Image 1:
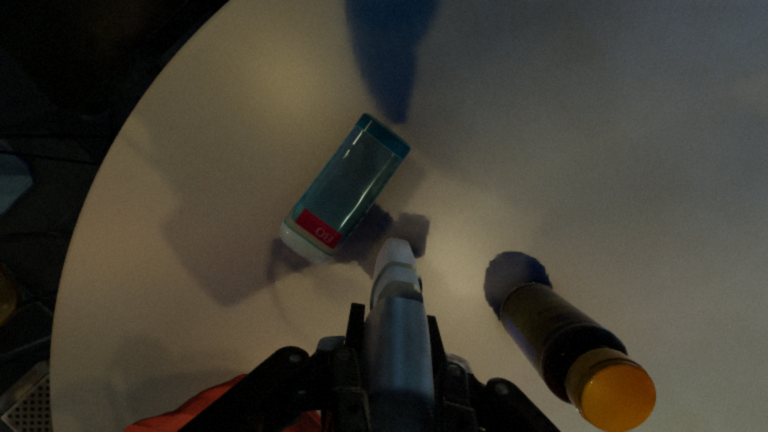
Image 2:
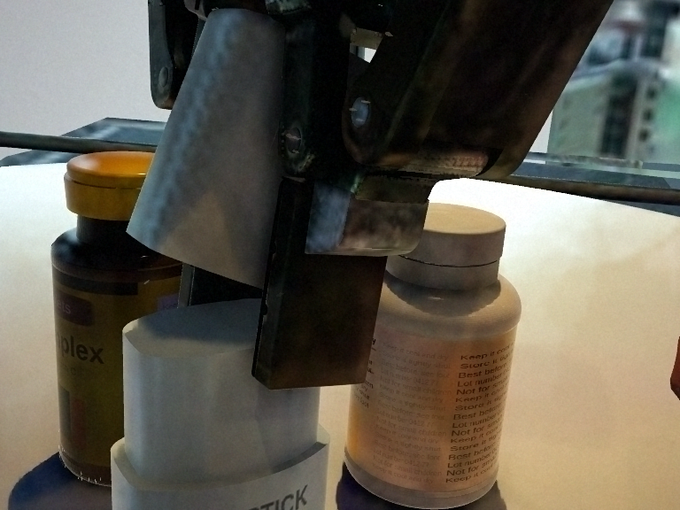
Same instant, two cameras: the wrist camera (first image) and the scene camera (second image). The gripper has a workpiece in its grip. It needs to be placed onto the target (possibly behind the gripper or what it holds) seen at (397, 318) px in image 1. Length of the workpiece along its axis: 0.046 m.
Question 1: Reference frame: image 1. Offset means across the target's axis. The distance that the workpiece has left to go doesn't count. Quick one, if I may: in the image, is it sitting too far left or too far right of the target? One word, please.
left

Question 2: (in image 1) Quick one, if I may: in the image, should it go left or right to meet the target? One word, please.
right

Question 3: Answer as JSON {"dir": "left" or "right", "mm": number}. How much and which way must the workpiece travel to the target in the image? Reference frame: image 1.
{"dir": "right", "mm": 2.1}

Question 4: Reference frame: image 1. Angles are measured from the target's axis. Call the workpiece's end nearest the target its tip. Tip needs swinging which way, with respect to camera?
Away from the camera.

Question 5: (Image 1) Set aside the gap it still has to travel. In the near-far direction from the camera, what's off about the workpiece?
It's too far from the camera.

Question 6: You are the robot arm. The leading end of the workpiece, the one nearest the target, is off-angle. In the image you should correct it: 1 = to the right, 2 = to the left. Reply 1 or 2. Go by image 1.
2
